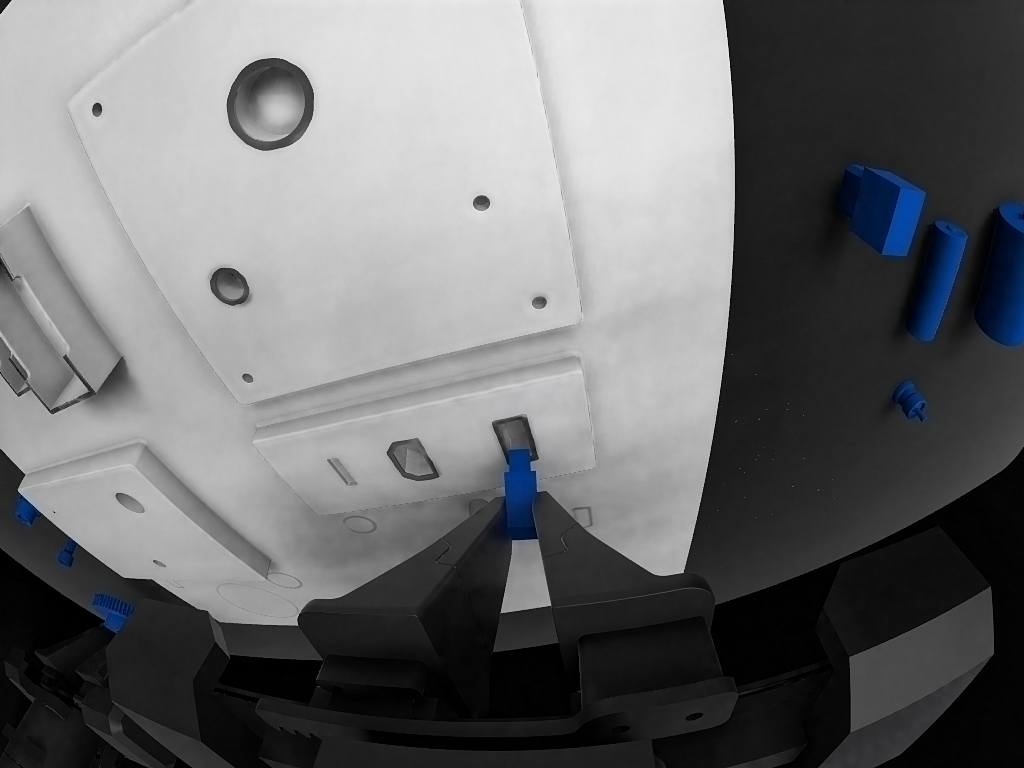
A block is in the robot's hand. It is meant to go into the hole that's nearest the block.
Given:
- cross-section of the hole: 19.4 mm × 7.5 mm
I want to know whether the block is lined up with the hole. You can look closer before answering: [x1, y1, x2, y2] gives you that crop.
[430, 370, 620, 560]
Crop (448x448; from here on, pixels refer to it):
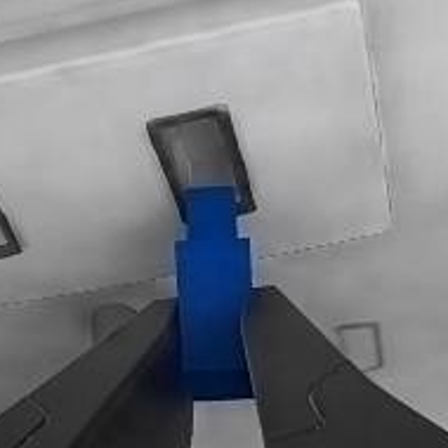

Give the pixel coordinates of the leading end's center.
(212, 223)

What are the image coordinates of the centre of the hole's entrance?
(204, 169)

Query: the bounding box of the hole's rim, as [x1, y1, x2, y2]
[161, 118, 243, 215]

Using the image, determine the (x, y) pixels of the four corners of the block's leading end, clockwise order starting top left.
(185, 188), (234, 185), (236, 256), (191, 258)

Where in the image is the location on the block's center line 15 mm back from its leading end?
(216, 313)

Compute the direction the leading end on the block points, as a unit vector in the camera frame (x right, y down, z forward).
[-0.03, -0.72, 0.70]

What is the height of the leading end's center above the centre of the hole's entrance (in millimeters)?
2.4

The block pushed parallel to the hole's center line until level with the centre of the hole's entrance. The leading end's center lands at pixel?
(210, 211)

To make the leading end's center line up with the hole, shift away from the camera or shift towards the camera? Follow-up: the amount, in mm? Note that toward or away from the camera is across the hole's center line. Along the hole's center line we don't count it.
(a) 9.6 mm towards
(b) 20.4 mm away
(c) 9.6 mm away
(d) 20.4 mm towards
a

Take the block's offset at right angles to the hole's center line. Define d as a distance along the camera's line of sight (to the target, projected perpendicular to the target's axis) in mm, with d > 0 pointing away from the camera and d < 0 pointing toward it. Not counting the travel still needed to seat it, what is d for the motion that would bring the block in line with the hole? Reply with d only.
-9.6

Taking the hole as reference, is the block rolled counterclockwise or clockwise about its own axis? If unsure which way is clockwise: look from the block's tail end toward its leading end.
Clockwise

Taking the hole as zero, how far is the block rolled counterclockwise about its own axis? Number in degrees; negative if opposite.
-10

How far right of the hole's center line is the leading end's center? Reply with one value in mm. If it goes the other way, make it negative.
0.2

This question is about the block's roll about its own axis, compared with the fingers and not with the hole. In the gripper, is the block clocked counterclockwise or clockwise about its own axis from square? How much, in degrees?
8° clockwise

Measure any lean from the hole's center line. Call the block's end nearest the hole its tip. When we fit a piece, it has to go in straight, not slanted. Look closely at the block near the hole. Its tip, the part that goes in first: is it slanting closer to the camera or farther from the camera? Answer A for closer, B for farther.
A

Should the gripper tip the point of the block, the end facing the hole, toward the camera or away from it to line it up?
Away from it

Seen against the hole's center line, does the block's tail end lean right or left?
Left
